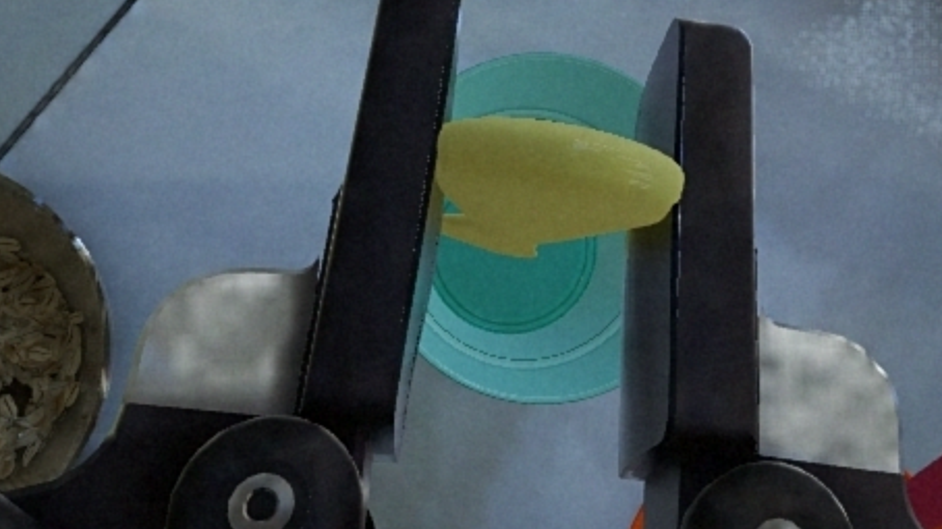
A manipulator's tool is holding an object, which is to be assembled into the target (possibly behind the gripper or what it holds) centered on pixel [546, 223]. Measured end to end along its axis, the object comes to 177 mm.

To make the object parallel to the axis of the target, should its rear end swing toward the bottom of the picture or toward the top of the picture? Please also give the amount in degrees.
0°

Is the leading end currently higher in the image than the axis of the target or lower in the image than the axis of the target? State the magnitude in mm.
7.6 mm lower

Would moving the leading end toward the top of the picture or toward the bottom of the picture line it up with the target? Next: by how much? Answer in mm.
7.6 mm up

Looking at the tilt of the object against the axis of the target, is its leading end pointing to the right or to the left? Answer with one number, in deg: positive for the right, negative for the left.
1

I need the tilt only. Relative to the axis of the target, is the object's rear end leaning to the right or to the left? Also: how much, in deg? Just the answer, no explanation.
1° left
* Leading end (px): [510, 253]
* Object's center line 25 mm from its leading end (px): [515, 249]
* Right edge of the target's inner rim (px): [712, 225]
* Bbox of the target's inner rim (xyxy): [374, 58, 711, 398]
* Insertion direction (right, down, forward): [-0.15, 0.16, 0.98]

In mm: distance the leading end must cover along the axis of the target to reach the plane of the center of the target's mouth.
Hard to tell when looking along the axis: roughly 0 to 26 mm. A look from the side would settle it.
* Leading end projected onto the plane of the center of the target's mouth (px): [508, 254]
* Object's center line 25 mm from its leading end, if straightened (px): [517, 249]
